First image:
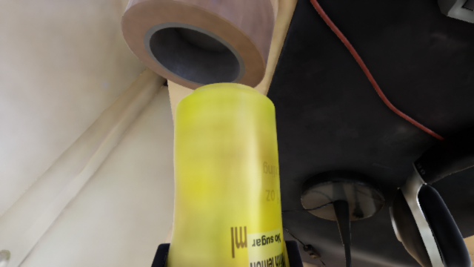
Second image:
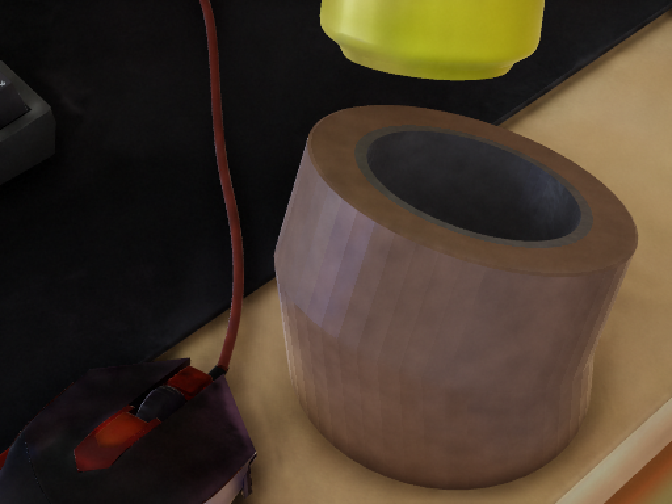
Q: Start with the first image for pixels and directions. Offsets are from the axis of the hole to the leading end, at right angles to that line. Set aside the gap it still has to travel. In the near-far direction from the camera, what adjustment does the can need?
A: Move it farther from the camera.
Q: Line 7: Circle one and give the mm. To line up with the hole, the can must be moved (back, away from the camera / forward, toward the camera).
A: Back, away from the camera, 10 mm
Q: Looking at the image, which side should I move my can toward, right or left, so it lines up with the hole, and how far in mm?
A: Left, 27 mm
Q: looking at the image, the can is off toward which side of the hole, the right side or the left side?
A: the right side
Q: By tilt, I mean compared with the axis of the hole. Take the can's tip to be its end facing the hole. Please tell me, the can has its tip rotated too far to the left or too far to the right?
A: Too far to the left.
